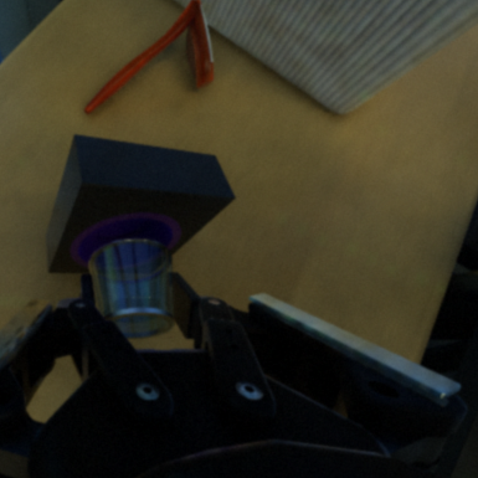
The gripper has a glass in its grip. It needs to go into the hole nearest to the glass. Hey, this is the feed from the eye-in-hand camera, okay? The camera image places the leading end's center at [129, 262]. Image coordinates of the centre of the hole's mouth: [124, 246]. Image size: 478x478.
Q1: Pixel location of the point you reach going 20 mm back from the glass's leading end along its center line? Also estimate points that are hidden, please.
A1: [132, 292]

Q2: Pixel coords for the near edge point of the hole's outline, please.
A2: [119, 220]

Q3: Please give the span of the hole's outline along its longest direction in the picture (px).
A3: 96

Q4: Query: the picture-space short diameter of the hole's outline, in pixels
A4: 45

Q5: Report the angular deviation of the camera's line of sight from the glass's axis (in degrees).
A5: 57

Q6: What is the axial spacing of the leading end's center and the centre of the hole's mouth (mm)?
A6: 6.8

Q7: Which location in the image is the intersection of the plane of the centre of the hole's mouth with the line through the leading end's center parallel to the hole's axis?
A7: [127, 252]

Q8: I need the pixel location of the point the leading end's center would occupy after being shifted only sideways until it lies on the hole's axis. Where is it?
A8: [127, 256]

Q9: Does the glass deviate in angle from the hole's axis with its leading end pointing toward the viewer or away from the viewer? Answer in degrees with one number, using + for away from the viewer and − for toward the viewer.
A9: 8

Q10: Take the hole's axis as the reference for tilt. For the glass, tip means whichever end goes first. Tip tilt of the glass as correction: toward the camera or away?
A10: As correction, the tip should be tilted 8° toward the camera.

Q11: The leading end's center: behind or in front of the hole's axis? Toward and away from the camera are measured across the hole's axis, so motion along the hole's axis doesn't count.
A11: Behind

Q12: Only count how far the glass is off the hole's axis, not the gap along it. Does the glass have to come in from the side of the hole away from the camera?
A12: Yes

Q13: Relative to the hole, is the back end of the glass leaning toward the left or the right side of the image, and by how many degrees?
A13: Toward the left side, 5 degrees

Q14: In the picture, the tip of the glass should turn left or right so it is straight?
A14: left
